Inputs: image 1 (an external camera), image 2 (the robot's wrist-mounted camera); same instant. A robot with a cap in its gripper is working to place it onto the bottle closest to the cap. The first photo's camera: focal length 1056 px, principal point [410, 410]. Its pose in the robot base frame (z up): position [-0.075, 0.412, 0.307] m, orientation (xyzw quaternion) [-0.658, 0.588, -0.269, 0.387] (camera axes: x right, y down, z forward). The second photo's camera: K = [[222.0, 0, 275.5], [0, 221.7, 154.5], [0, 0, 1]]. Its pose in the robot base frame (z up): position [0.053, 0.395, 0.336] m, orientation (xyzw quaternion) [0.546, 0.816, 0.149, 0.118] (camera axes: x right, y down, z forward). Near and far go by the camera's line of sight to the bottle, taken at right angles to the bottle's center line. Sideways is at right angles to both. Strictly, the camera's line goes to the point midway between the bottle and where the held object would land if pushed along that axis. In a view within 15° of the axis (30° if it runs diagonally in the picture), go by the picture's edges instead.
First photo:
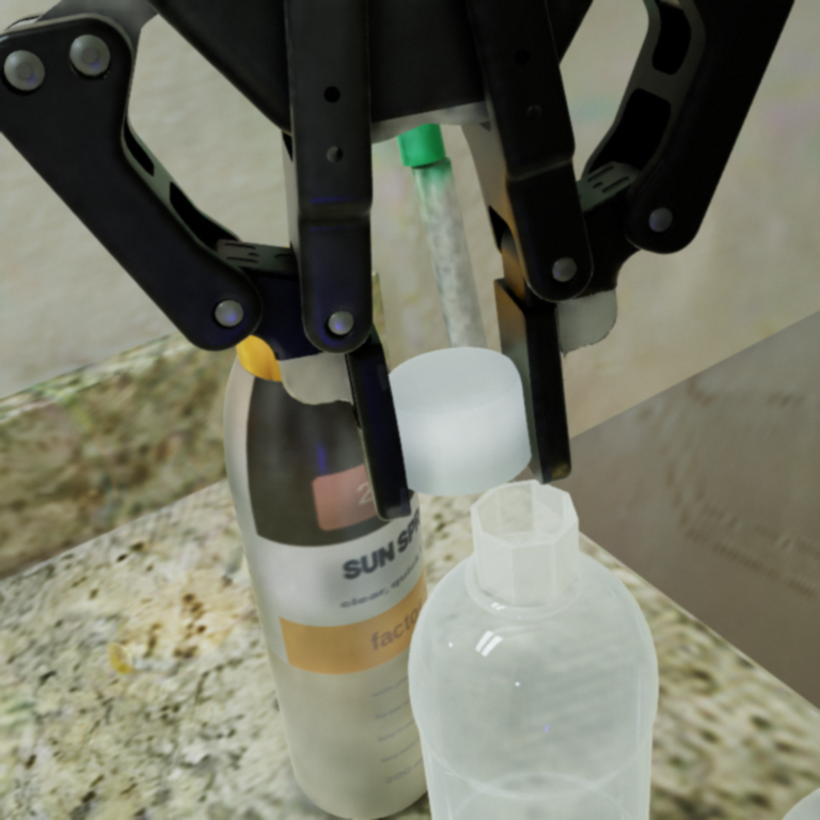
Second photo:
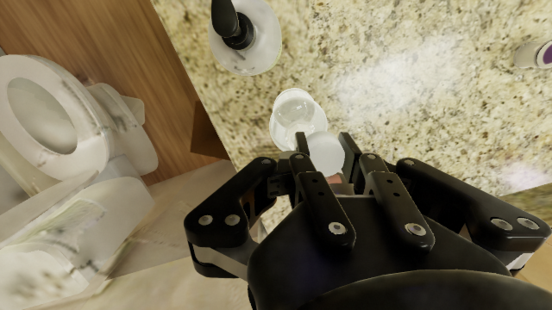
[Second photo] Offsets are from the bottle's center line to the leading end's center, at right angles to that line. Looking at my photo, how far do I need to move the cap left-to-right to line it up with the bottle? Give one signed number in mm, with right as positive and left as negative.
-12.1 mm

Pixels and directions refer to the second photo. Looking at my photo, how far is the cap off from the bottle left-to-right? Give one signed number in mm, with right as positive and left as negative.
+12.1 mm

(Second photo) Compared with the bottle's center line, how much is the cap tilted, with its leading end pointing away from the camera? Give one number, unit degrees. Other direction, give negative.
-7
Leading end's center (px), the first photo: [461, 458]
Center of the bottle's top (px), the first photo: [523, 512]
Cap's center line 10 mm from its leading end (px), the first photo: [455, 415]
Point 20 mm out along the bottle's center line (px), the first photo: [518, 438]
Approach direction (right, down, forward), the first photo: [0.10, 0.82, 0.56]
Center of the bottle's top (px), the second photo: [301, 141]
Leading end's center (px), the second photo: [320, 148]
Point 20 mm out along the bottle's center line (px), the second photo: [303, 150]
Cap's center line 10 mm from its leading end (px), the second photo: [322, 154]
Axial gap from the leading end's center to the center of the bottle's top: 18.9 mm
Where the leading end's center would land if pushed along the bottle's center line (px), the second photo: [316, 140]
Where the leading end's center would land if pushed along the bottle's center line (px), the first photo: [468, 528]
